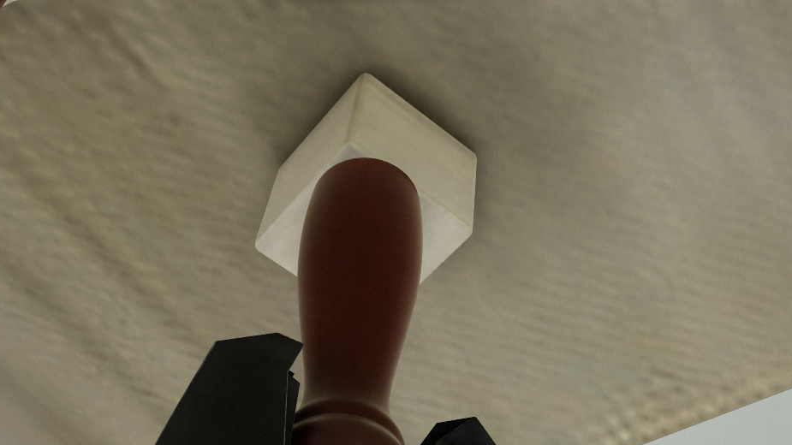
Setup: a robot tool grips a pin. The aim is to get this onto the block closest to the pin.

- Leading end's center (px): (366, 202)
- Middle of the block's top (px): (361, 242)
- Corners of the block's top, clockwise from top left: (347, 142), (475, 234), (374, 330), (250, 250)
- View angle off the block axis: 35.0°
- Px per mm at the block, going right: 5.6
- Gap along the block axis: 9.1 mm
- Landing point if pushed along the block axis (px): (370, 174)
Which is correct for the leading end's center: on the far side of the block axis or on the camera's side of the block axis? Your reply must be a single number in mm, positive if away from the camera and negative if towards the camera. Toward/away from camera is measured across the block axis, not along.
-14.5
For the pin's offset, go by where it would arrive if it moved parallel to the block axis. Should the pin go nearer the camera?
No
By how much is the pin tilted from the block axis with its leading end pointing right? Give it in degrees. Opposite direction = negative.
-1.4
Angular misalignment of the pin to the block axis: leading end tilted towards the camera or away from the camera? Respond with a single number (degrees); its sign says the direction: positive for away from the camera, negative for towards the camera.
0.6
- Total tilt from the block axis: 1.5°
